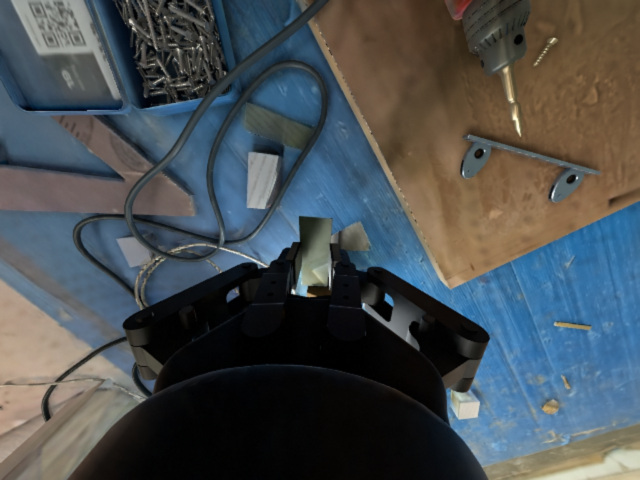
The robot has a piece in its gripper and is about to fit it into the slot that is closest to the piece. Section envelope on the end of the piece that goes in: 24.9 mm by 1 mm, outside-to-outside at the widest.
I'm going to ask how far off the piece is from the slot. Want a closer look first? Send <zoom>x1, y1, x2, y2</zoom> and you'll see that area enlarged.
<zoom>240, 190, 370, 320</zoom>
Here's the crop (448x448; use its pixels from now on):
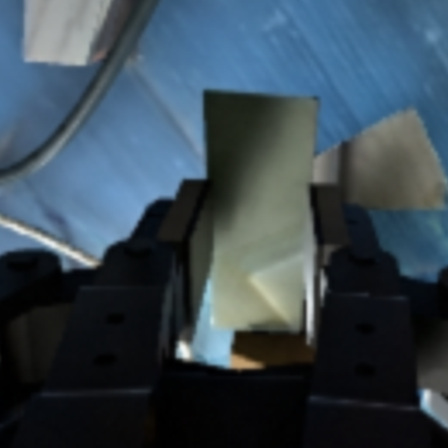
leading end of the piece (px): [256, 331]
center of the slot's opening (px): [297, 333]
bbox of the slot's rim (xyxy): [250, 329, 344, 336]
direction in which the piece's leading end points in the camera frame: [-0.03, 0.85, 0.52]
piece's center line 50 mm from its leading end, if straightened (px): [259, 155]
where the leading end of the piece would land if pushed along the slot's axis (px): [256, 338]
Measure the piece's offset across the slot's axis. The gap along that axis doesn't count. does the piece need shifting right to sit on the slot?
yes
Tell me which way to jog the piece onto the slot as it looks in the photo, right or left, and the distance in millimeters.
Right, 11 millimeters
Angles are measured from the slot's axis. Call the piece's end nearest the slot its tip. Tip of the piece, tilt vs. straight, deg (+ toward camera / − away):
-11.9°
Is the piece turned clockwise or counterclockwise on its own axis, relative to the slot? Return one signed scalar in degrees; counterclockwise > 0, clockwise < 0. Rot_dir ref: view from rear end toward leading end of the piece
-1.1
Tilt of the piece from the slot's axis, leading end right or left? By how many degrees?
left, 0.6°
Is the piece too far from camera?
No
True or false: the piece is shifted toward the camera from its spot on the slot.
True
